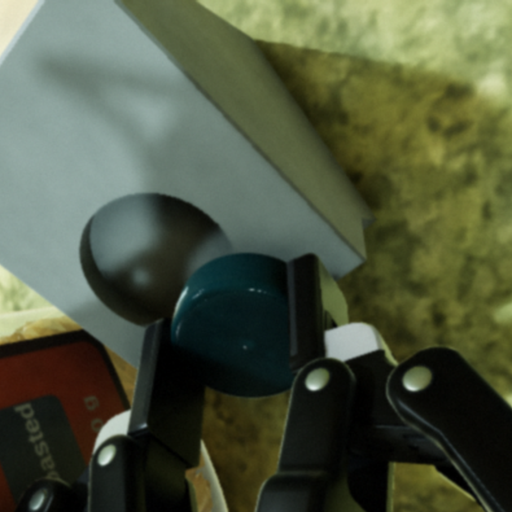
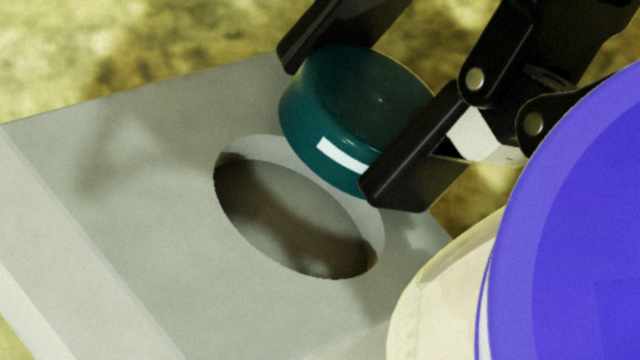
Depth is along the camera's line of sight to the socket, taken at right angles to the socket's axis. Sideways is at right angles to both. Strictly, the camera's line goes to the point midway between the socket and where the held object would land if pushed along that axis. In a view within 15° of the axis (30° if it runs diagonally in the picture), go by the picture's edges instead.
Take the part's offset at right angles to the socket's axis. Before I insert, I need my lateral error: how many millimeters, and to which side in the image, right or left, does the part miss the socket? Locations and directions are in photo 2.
1.4 mm, right
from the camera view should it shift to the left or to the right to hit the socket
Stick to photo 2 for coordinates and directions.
to the left
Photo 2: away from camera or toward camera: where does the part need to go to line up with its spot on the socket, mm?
toward camera, 28.5 mm
